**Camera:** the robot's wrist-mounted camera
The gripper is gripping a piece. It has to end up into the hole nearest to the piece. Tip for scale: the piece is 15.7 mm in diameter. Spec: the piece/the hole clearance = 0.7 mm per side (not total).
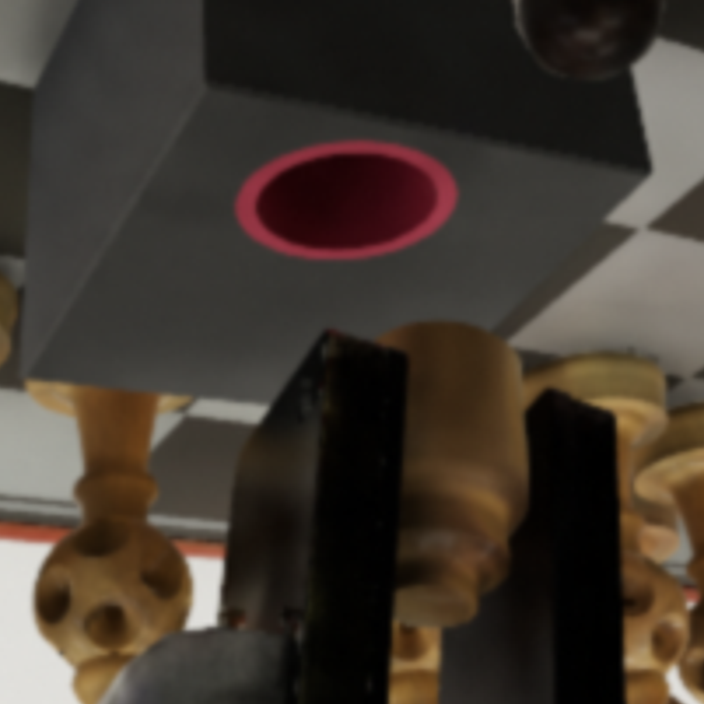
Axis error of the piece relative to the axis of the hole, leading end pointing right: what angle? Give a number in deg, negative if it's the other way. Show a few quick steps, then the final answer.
Leading end at (441,364)
20 mm back along its center line: (432,570)
If it were straight, that would be at (465,582)
The difference has a component of 32.2 px left
At about 12.29 px/mm, that's 32.2 / 12.29 = 2.6 mm
Its back end leans asin(2.6 / 20) = 7° that way, so its leading end points right
Final answer: 7
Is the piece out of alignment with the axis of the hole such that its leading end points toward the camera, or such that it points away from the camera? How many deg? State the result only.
8° away
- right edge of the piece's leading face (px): (522,364)
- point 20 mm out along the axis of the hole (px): (362,396)
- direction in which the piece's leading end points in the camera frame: [-0.01, -0.73, 0.68]
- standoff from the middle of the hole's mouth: 17.6 mm
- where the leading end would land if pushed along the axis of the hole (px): (422,198)
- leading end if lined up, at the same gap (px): (360,371)
